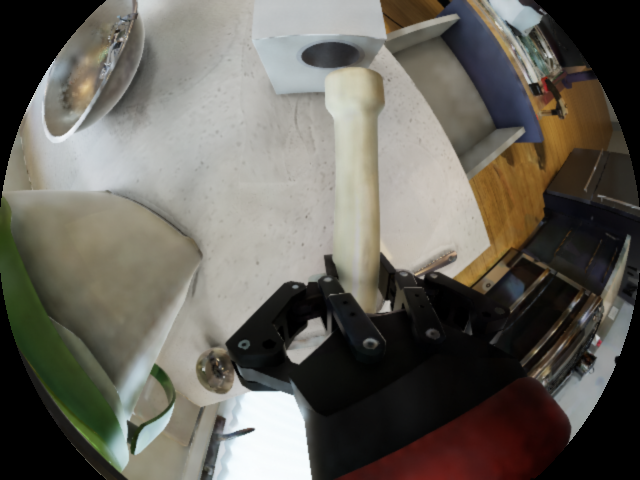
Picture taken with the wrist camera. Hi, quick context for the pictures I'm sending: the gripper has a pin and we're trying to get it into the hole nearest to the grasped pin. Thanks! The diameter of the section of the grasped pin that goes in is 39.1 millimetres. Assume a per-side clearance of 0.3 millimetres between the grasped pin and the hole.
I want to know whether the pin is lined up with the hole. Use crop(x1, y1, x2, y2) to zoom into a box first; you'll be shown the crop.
crop(220, 0, 560, 340)
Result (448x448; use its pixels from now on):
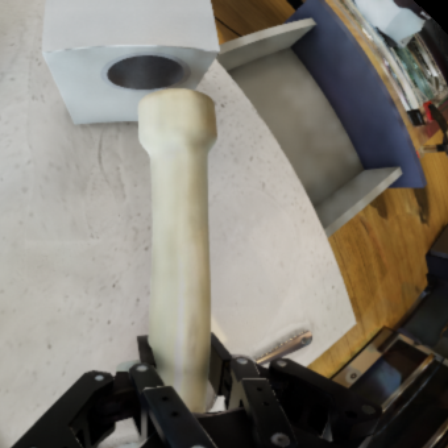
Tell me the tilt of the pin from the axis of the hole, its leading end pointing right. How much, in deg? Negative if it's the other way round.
1
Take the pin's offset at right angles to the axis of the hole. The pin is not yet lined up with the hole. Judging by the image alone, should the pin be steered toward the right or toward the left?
Toward the left
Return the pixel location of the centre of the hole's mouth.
x=145, y=74
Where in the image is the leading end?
x=176, y=102
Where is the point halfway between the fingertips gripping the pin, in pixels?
x=174, y=349
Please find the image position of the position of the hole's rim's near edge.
x=142, y=55
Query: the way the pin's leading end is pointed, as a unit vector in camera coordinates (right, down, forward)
[-0.03, -0.95, -0.30]
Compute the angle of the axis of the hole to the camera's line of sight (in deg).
60
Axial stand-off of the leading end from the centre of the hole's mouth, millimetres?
17.6 mm
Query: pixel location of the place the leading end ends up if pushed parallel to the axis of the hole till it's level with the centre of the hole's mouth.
x=174, y=74
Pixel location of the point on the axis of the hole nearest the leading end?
x=147, y=102
